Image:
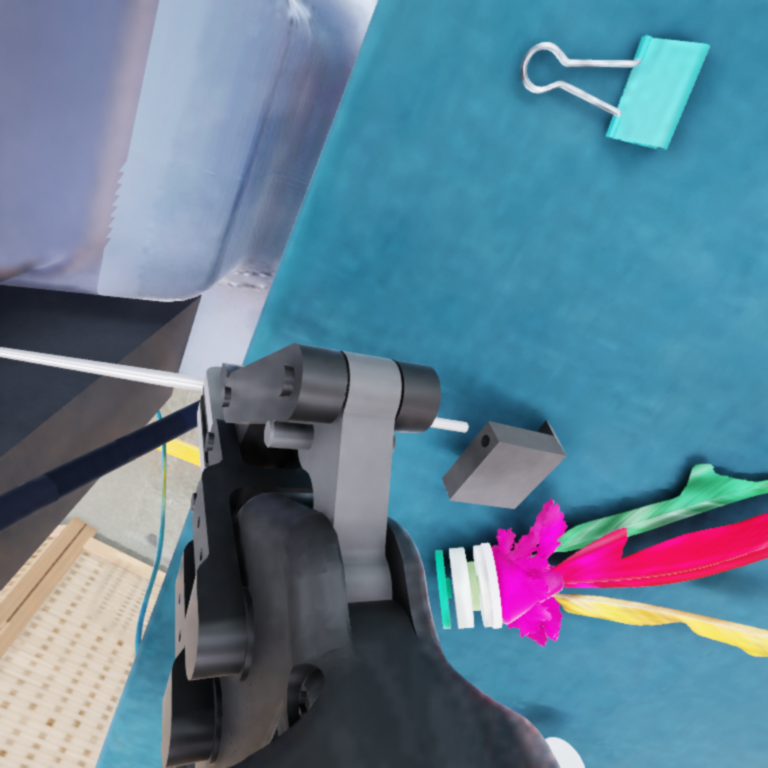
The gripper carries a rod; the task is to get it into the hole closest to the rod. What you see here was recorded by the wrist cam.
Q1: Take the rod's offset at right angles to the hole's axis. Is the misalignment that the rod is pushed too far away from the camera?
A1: Yes

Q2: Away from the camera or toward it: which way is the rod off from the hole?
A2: away

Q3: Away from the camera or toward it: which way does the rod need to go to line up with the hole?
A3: toward

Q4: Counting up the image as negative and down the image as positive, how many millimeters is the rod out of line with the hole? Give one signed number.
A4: -3.9 mm

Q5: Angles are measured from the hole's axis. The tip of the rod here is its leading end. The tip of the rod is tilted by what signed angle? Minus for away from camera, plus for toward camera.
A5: +4°

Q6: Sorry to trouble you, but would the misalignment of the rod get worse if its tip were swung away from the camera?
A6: No

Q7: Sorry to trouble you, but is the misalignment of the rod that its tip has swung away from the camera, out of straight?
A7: No

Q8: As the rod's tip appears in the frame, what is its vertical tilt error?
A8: Tip tilted up

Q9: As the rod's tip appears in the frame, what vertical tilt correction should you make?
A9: Tip tilted down
